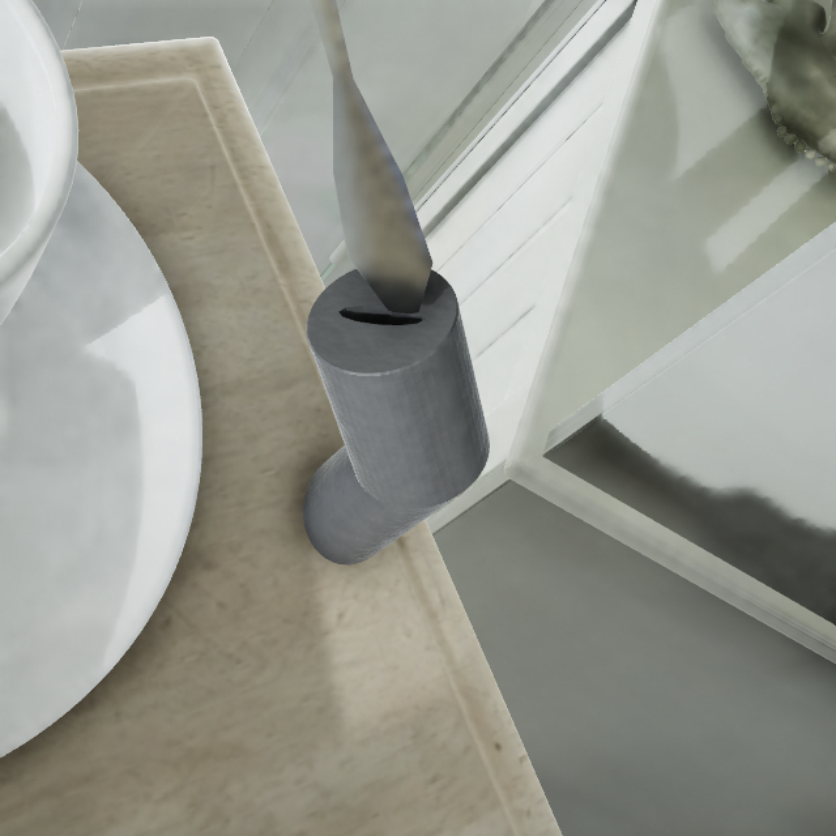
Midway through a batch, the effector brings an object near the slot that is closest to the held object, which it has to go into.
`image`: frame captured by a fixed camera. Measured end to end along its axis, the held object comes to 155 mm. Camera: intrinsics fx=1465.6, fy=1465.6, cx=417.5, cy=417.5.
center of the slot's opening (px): (381, 315)
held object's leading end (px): (403, 310)
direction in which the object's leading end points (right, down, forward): [0.17, 0.62, 0.76]
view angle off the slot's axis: 45°
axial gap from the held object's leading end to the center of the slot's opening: 3.3 mm
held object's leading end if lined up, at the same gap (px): (378, 305)
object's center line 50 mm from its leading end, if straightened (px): (353, 129)
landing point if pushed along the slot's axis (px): (405, 320)

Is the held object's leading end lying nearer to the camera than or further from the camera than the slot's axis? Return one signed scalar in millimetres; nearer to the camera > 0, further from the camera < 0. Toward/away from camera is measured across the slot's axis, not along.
+3.6

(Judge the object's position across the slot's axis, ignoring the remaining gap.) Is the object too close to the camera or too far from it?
Too close

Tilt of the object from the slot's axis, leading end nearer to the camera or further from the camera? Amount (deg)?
0°

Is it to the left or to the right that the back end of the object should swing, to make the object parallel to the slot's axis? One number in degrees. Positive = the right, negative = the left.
-1
